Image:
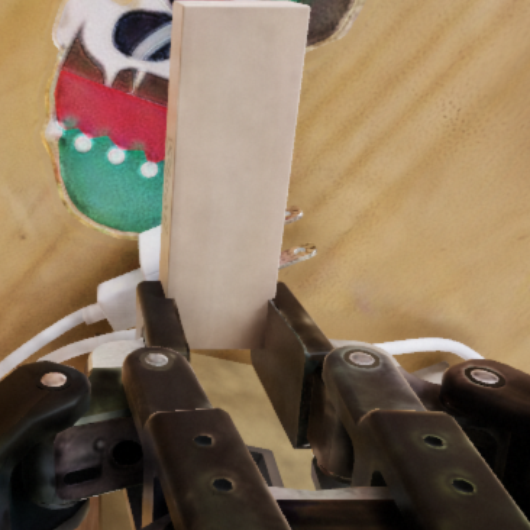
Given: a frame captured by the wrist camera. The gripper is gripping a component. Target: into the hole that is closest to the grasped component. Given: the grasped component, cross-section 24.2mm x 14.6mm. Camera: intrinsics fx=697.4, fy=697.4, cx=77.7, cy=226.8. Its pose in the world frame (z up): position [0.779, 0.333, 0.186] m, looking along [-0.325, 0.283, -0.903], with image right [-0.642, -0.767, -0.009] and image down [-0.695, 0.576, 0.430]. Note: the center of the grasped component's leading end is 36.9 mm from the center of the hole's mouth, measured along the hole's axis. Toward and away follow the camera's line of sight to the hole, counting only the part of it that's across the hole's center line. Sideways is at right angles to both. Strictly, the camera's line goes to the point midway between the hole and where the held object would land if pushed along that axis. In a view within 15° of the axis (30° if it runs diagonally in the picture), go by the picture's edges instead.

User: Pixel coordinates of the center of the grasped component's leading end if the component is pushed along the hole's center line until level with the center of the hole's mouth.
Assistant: [165, 449]
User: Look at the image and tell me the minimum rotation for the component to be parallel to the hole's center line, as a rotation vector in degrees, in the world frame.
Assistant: [-3, -2, -13]
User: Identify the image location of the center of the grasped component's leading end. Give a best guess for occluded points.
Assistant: [210, 333]
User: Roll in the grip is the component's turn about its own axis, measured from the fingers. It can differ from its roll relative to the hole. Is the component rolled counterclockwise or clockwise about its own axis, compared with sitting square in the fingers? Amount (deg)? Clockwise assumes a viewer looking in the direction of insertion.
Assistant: 0.3° clockwise
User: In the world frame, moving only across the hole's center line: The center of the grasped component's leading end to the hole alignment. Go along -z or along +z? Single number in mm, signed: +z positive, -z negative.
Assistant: 3
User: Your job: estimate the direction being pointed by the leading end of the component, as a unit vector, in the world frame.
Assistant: [-0.76, 0.64, 0.07]
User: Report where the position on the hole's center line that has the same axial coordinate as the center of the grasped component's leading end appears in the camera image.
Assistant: [270, 354]
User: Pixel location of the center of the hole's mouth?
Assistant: [219, 468]
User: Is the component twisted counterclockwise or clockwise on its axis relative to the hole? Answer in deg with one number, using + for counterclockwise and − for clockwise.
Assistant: 0.4
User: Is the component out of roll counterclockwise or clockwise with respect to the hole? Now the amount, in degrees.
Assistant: 0.4° counterclockwise
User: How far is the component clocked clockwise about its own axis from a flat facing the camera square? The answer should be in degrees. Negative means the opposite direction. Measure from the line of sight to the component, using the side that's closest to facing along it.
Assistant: -12.5
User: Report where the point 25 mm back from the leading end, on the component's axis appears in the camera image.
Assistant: [218, 236]
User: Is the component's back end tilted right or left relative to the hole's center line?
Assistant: Left
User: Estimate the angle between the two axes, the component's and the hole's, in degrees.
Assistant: 14.1
